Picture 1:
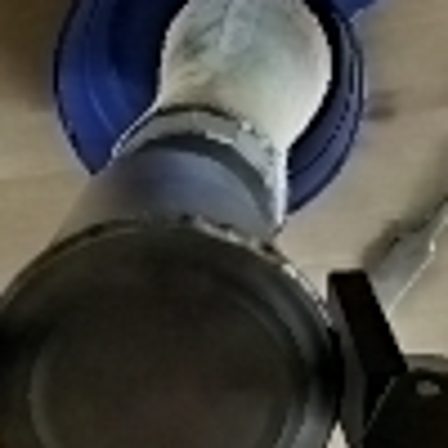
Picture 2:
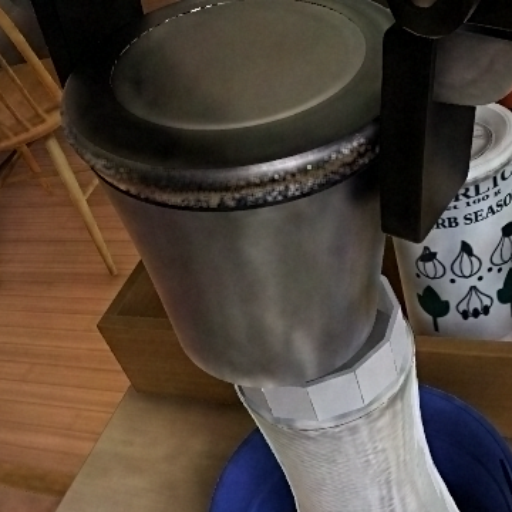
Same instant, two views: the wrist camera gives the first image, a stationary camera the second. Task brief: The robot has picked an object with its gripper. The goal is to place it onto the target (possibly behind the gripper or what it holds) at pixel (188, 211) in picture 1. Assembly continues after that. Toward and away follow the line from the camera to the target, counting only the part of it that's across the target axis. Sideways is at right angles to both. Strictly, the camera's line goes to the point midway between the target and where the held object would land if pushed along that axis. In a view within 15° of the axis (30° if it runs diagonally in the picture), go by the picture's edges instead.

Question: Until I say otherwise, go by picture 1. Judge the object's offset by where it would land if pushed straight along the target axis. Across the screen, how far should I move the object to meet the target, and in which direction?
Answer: 2.3 mm to the right
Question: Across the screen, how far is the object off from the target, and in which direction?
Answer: 2.3 mm to the left
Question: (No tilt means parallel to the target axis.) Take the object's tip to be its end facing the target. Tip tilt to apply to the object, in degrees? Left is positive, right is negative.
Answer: -9°
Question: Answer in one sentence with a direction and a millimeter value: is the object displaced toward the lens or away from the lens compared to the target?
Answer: It is displaced 6.7 mm away from the lens.
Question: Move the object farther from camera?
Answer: No
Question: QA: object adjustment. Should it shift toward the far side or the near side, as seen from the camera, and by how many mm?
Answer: Near side, 6.7 mm
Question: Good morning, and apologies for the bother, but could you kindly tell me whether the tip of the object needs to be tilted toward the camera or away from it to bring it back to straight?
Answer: Toward
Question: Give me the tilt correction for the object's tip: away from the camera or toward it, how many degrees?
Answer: Toward the camera, 5°
